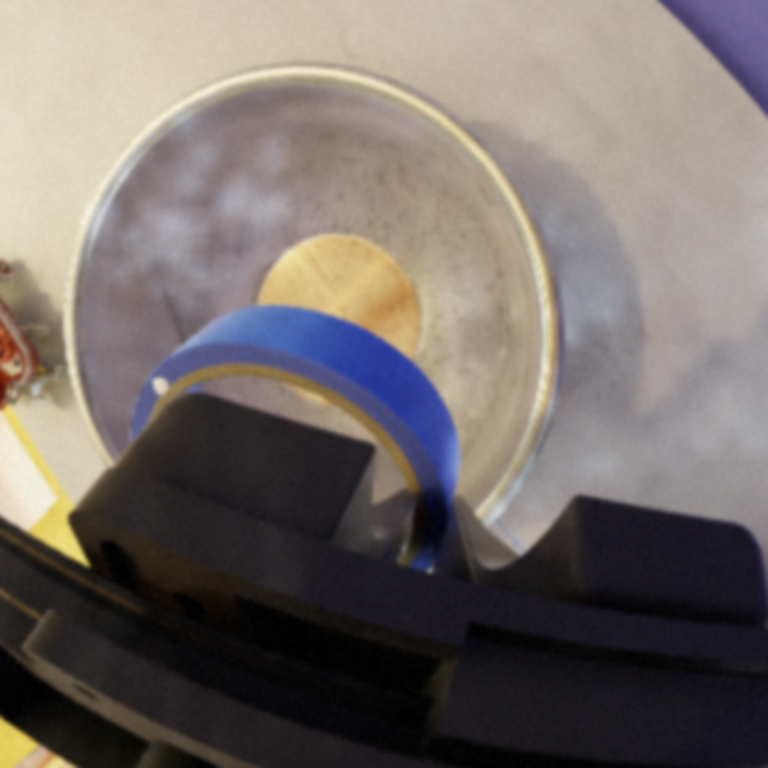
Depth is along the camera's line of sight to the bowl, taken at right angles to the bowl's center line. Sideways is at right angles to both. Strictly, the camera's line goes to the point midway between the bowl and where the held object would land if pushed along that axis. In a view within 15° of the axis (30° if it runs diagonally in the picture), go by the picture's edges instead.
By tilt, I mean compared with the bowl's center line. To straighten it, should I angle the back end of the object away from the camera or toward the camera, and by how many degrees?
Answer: Toward the camera, 9 degrees

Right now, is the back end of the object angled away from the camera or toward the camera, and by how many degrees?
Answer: Away from the camera, 9 degrees

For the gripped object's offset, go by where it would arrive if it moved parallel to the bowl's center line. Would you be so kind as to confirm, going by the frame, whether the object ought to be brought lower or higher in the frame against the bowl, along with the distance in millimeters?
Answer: Higher, 36 mm

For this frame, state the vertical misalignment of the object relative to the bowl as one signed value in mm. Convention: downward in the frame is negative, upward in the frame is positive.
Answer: -36 mm

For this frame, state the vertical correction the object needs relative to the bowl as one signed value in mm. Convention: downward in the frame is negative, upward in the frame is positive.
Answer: +36 mm

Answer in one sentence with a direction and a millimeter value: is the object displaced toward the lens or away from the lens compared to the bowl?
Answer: It is displaced 3 mm toward the lens.

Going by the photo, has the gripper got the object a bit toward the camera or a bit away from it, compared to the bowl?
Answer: A bit toward the camera, 3 mm.

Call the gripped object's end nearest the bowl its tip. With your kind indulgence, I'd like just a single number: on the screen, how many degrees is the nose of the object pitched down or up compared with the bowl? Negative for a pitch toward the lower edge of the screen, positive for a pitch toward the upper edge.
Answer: +15°
